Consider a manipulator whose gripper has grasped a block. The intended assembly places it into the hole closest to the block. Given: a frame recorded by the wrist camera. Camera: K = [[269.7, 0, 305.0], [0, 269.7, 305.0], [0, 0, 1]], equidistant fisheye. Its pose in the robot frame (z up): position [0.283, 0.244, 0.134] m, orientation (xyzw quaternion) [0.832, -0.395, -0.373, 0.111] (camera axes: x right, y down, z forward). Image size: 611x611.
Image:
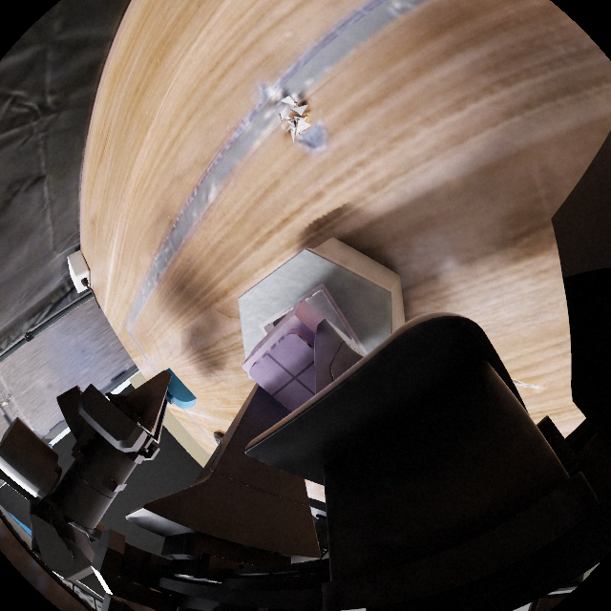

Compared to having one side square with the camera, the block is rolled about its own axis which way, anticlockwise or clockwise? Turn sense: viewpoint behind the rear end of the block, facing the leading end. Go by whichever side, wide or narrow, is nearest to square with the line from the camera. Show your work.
Across its leading end, its midline runs from [278, 323] to [330, 371]
Square to the camera, that would run from [270, 336] to [339, 359]
So it's rolled about 27° clockwise
=> Clockwise
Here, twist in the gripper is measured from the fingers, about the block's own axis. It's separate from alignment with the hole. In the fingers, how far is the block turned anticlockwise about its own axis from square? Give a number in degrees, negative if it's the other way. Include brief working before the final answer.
Across its leading end, its midline runs from [278, 323] to [330, 371]
Square in the fingers, that would run from [277, 323] to [330, 371]
So it's rolled about 0°
=> 0
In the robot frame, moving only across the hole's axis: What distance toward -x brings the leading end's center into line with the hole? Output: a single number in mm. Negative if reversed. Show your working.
Move to the right ≈ 1.1 mm, along [0.56, -0.77, -0.29]
Move toward the bottom of the picture ≈ -1.4 mm, along [-0.69, -0.63, 0.35]
x: 1.1 × 0.56 + -1.4 × -0.69 = 1.6 mm
=> -1.6
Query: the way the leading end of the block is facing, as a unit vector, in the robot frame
[-0.43, 0.20, -0.88]
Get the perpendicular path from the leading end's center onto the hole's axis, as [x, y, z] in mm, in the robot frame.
[1.6, 0.0, -0.8]
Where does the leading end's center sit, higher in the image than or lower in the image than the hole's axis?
Lower
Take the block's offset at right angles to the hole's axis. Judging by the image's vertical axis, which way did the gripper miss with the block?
Down
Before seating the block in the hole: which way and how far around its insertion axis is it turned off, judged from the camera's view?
counterclockwise 11°
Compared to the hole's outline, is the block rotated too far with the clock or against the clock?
against
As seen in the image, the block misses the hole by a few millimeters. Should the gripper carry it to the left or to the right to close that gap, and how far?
To the right, 1.1 mm
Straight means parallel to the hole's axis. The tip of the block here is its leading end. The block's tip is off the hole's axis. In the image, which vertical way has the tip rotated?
Up
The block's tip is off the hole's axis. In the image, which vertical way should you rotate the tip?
Down
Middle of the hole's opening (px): [311, 340]
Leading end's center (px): [304, 348]
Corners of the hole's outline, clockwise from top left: [263, 327], [321, 288], [363, 354], [302, 386]
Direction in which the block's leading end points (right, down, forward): [0.14, -0.30, 0.94]
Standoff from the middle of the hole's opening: 6.5 mm
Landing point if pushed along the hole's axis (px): [308, 343]
